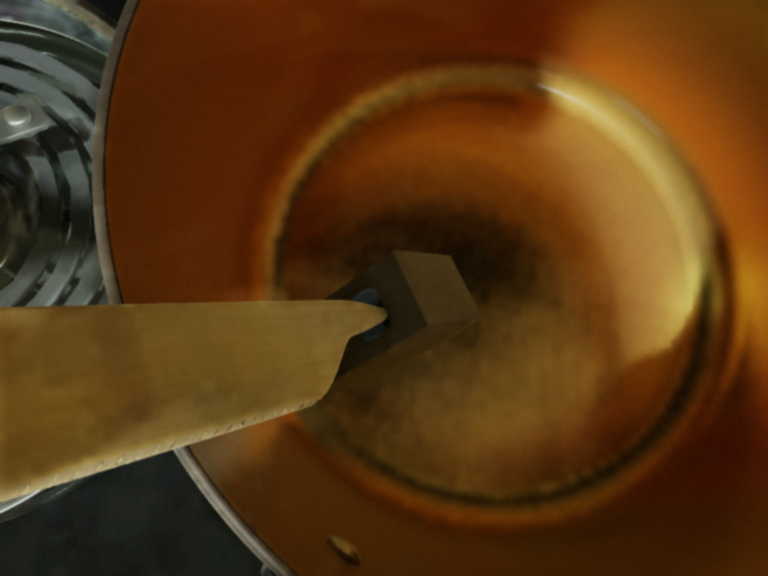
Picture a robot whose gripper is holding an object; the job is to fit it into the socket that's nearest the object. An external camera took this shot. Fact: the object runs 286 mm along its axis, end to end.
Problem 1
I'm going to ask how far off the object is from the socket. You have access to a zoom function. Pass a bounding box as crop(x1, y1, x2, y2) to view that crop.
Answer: crop(290, 230, 460, 400)
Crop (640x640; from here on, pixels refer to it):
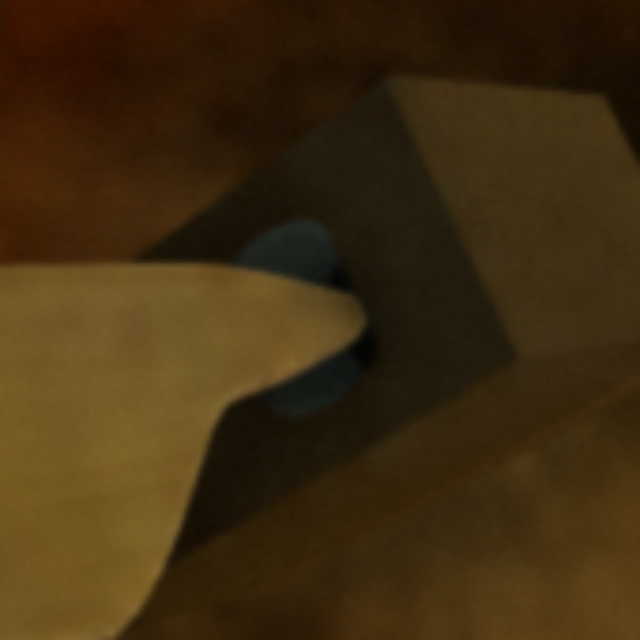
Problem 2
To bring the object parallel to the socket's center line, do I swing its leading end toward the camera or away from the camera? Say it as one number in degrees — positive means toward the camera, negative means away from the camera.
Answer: 5.8
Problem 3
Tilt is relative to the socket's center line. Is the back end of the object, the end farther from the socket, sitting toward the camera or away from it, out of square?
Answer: Toward the camera
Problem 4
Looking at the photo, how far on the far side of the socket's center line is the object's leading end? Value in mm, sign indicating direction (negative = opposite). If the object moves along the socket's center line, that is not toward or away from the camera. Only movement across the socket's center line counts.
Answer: -5
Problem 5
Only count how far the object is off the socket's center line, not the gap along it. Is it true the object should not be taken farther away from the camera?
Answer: No
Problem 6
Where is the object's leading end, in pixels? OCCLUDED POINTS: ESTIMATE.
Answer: (338, 324)
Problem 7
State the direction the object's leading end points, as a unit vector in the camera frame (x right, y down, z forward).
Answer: [0.48, 0.00, 0.88]
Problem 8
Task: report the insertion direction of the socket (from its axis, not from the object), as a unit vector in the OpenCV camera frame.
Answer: [0.56, -0.01, 0.83]
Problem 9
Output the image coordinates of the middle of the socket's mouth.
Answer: (295, 318)
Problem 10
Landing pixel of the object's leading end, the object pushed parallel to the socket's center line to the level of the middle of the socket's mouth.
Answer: (349, 323)
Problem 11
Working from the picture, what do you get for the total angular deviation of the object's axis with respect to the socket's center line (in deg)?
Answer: 5.8°
